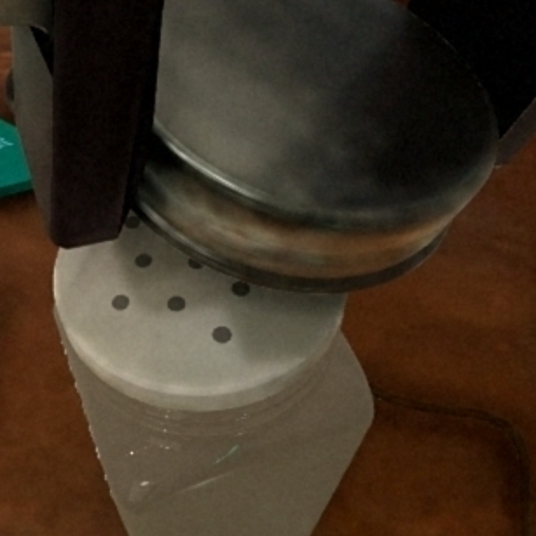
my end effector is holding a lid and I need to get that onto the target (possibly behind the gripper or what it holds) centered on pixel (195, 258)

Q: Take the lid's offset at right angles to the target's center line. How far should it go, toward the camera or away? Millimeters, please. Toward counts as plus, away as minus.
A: +9.8 mm
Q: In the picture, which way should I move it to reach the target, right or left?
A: left
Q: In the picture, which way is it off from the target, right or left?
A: right
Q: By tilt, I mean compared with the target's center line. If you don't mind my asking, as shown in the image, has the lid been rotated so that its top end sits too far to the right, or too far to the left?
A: Its top end sits 15° too far to the right.
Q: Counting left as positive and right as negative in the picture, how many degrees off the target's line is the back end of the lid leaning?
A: -15°
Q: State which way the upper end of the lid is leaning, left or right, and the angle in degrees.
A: Right, 15 degrees
